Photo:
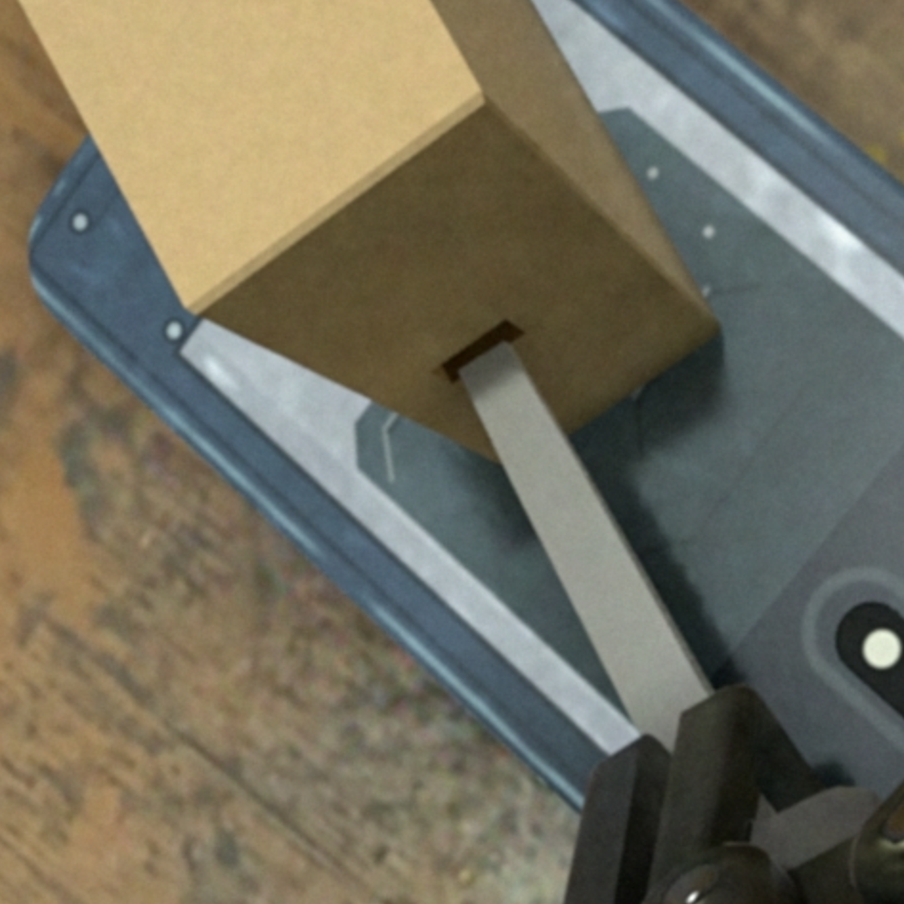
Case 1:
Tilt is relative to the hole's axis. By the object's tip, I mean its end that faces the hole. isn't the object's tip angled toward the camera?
yes

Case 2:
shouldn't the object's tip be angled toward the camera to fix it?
no
